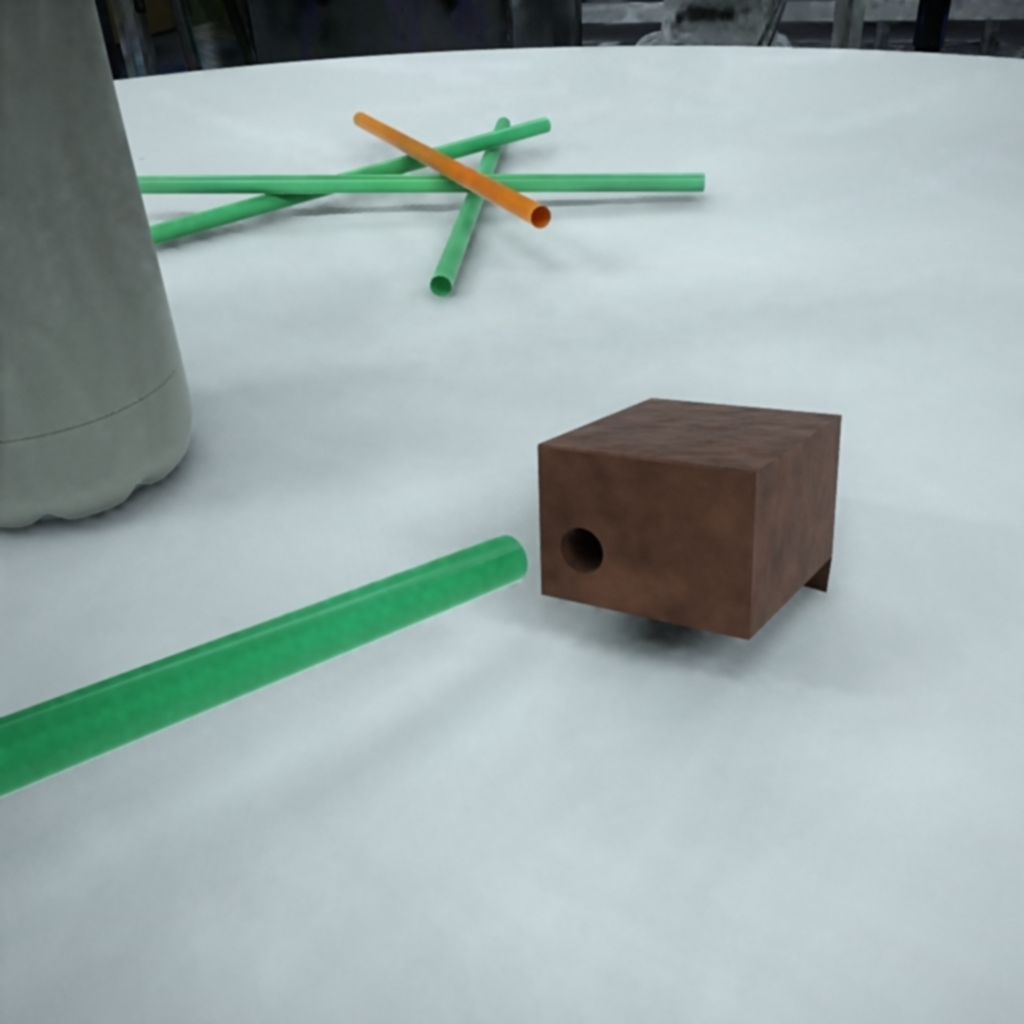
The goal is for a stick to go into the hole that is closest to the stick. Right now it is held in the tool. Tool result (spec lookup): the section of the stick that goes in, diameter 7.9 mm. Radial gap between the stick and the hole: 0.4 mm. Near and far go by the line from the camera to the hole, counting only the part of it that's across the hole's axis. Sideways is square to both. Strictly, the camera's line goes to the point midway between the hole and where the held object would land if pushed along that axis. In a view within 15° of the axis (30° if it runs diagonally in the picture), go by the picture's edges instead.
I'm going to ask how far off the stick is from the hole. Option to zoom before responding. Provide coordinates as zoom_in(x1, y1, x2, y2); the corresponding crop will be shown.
zoom_in(350, 390, 630, 670)
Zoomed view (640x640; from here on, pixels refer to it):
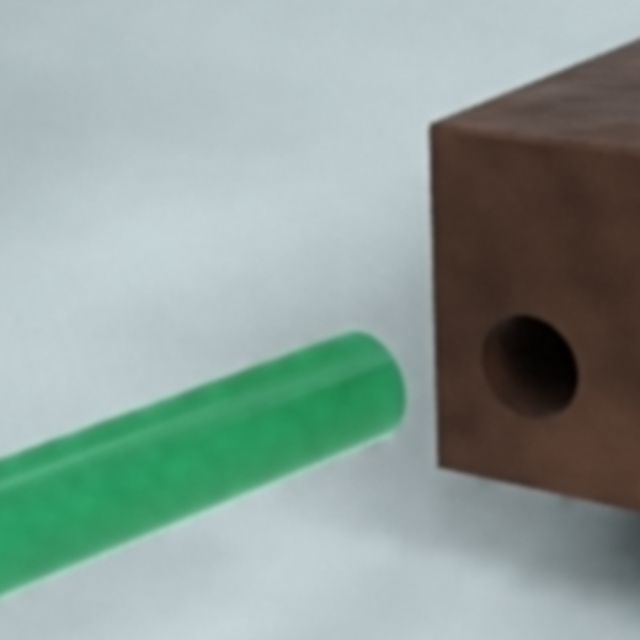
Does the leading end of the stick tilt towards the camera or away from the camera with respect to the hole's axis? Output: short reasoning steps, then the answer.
If it were straight, the stick would be seen about 39° from end-on
It's seen about 47° from end-on
Its rear end leans 47 - 39 = 8° away from the camera, so its leading end points towards the camera
Answer: towards
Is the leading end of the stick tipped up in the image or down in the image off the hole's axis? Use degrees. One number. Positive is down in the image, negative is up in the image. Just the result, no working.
6
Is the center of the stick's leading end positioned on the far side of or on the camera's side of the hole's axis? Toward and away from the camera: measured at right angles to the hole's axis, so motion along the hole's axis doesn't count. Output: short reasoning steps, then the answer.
Leading end at x=363, y=385, hole at x=529, y=367
Gap along the axis ≈ 24.1 mm
Pushed straight in, it lands at x=536, y=289
Its miss has a component of 45.4 px towards the camera
Scale that way ≈ 10.52 px/mm
Offset = 45.4 / 10.52 = 4.3 mm
Answer: camera's side
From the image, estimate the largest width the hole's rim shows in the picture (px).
111 px
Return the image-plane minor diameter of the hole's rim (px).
89 px
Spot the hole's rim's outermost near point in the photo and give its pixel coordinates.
x=569, y=344
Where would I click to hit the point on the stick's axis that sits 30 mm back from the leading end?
x=24, y=518
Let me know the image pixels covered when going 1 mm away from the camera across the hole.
10.4
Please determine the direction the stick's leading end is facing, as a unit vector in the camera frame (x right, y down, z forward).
[0.68, -0.23, 0.70]
